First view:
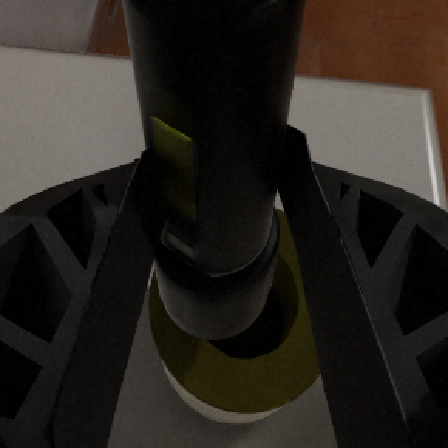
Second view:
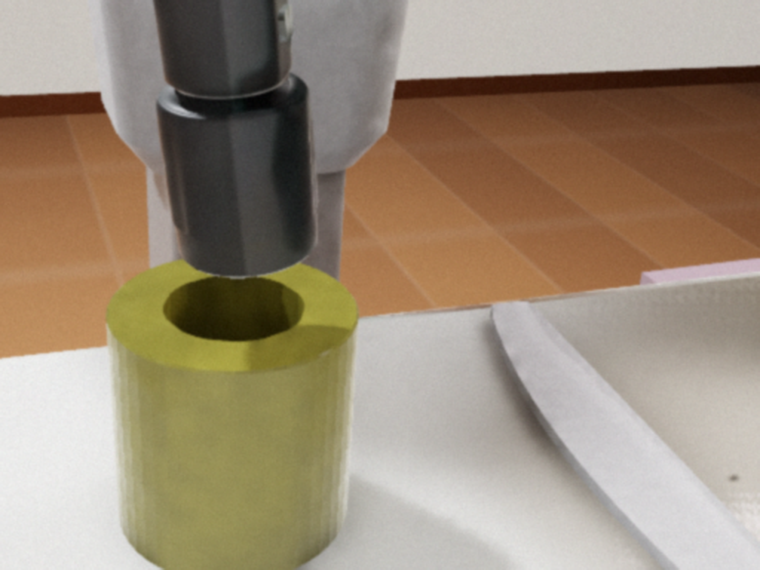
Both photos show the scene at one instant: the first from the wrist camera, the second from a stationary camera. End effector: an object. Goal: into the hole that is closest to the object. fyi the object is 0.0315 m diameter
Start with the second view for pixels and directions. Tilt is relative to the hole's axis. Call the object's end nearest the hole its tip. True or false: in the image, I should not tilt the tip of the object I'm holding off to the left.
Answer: False
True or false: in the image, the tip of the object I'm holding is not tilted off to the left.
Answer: True
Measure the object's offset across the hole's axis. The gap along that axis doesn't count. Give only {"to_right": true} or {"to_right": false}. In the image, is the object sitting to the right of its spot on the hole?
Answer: {"to_right": true}
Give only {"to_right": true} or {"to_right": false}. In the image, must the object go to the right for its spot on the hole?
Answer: {"to_right": false}
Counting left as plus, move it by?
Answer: 3.2 mm
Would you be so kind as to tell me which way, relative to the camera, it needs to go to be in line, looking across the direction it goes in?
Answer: Away from the camera
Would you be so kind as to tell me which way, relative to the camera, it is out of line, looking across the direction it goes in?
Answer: Toward the camera
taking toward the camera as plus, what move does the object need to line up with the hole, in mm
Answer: -9.3 mm
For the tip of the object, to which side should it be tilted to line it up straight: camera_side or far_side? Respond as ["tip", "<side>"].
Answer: ["tip", "camera_side"]
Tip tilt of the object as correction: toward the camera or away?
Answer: As correction, the tip should be tilted 3° toward the camera.
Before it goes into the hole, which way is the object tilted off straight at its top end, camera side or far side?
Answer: Camera side
